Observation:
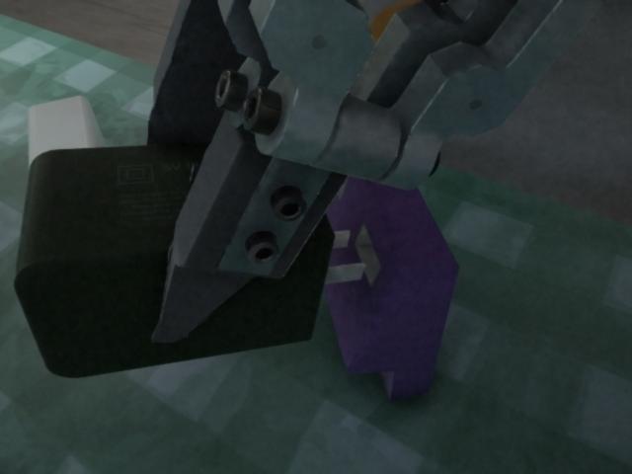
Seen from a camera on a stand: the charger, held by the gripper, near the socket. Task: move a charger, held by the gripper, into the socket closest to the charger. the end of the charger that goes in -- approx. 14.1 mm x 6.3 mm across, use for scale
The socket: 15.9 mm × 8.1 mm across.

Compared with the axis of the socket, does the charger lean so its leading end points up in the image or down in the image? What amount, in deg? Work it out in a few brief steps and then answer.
Leading end at [355, 254]
50 mm back along its center line: [172, 275]
If it were straight, that would be at [171, 248]
The difference has a component of 27.3 px down in the image
At about 3.96 px/mm, that's 27.3 / 3.96 = 6.9 mm
Its tail end leans asin(6.9 / 50) = 8° that way, so its leading end points up in the image
Answer: Up, 8 degrees
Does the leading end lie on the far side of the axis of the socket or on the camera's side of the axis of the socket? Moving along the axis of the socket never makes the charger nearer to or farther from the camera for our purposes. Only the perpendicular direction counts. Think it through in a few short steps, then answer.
Leading end at [355, 254], socket at [367, 254]
Gap along the axis ≈ 4.3 mm
Pushed straight in, it lands at [369, 254]
Its miss has a component of 2.5 px towards the camera
Scale that way ≈ 1.44 px/mm
Offset = 2.5 / 1.44 = 1.7 mm
Answer: Camera's side
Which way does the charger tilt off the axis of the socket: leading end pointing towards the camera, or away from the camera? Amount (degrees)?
Towards, 2 degrees
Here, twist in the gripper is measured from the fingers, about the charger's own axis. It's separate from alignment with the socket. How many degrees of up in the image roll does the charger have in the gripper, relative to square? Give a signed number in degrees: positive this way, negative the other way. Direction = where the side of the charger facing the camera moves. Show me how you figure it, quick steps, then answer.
Across its leading end, its midline runs from [347, 236] to [363, 272]
Square in the fingers, that would run from [347, 236] to [363, 273]
So it's rolled about 1° up in the image
Answer: 1
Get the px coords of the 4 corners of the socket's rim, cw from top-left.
[364, 225], [379, 265], [370, 284], [355, 244]
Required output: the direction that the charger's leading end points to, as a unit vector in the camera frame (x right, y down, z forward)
[0.95, -0.10, 0.29]
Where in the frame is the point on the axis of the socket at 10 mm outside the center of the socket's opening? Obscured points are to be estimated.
[334, 253]
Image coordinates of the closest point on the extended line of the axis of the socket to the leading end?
[353, 254]
